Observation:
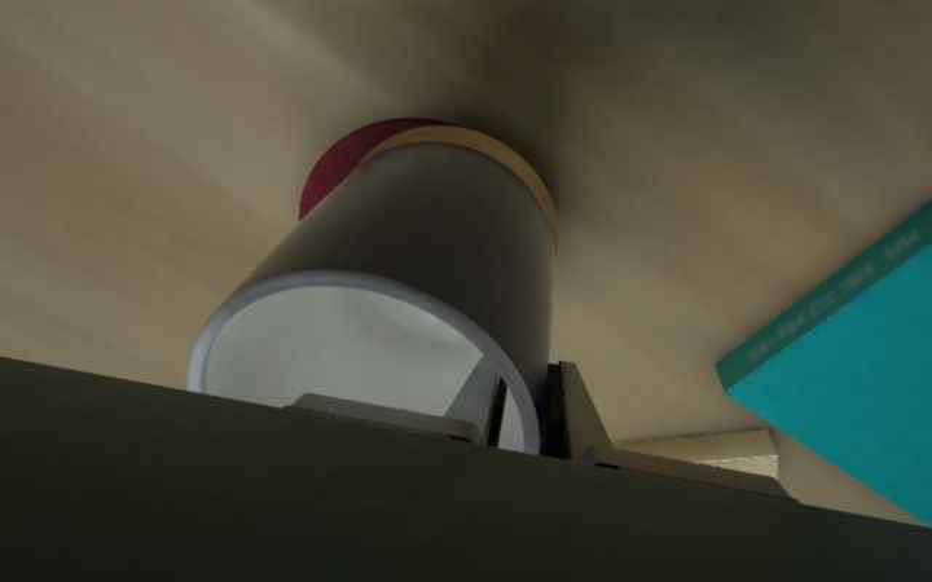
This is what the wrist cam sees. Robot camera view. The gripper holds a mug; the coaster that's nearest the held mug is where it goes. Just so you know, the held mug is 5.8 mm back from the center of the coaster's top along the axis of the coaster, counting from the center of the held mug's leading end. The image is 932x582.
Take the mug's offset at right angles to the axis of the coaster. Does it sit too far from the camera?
No.
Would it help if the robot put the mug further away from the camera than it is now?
Yes
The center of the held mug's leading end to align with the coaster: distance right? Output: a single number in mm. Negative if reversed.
-8
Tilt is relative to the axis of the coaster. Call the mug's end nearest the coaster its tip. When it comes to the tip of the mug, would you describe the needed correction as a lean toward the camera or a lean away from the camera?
Toward
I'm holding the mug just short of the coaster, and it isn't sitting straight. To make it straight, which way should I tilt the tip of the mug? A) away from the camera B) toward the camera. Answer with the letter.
B
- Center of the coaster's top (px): (420, 241)
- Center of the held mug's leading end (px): (447, 234)
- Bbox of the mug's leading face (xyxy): [342, 124, 558, 326]
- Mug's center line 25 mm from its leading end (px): (432, 267)
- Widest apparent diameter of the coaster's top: 252 px
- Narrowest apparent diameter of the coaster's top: 214 px
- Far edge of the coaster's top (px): (396, 334)
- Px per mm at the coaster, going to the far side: 2.3
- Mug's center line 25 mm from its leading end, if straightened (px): (437, 273)
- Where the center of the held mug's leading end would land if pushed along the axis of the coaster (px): (449, 226)
